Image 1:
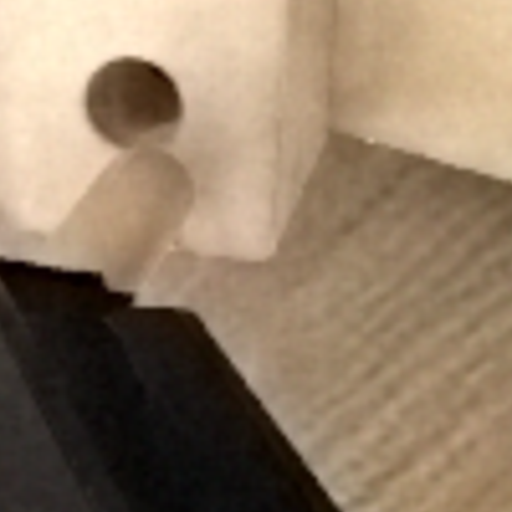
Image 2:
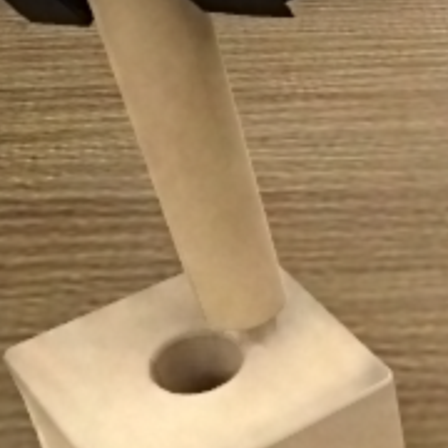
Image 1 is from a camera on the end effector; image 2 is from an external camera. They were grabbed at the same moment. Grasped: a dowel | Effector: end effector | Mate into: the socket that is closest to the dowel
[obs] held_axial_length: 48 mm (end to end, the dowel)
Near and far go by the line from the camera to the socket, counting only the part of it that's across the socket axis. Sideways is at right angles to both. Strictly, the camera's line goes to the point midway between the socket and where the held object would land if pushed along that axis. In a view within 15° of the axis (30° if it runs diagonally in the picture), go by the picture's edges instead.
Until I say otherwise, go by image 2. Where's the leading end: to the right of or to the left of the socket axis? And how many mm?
6.4 mm right
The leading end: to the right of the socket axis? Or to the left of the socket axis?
Right
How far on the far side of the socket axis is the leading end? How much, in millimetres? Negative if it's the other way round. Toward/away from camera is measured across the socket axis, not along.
4.4
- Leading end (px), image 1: (148, 189)
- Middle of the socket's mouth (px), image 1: (132, 106)
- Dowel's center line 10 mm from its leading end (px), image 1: (118, 232)
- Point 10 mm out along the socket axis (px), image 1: (101, 146)
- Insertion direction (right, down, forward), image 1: [0.29, -0.45, 0.85]
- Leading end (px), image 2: (243, 303)
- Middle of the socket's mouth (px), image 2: (196, 359)
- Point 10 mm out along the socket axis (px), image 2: (171, 289)
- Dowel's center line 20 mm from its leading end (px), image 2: (196, 152)
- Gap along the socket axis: 2.2 mm
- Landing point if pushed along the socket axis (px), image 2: (247, 318)
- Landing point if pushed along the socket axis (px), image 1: (154, 180)
